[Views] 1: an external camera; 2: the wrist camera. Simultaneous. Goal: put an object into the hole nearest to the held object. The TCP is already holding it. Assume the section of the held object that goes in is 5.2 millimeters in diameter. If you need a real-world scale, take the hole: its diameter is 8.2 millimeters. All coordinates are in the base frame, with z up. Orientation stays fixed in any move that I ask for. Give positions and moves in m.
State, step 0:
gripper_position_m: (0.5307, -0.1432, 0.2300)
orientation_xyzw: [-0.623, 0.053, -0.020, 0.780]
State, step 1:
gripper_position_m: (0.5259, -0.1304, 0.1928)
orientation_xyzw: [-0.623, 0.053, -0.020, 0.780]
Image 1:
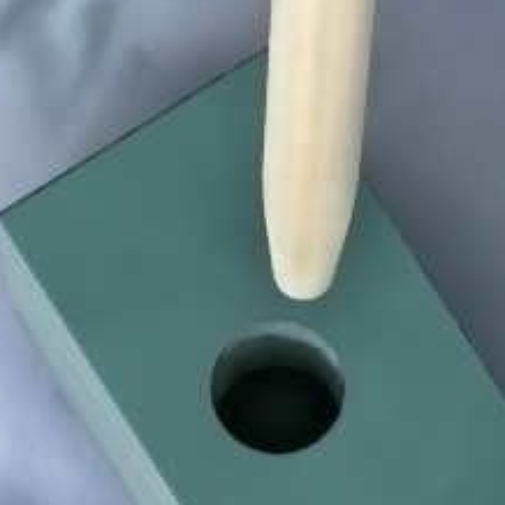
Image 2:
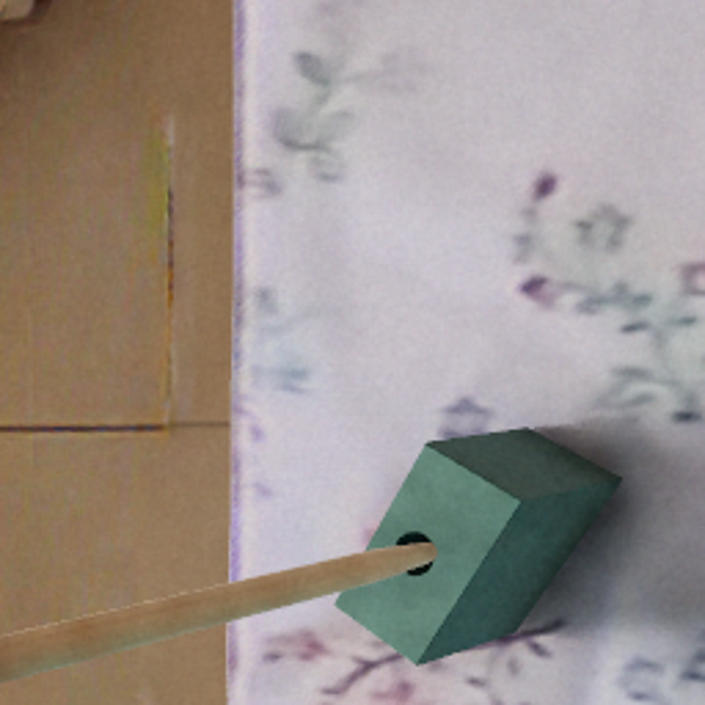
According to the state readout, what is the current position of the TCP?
(0.5259, -0.1304, 0.1928)

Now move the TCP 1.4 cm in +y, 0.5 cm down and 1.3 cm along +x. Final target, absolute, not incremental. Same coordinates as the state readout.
(0.5389, -0.1164, 0.1878)

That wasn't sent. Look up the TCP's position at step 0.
(0.5307, -0.1432, 0.2300)

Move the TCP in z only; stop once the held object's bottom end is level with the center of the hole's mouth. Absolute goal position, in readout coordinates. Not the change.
(0.5259, -0.1304, 0.1870)
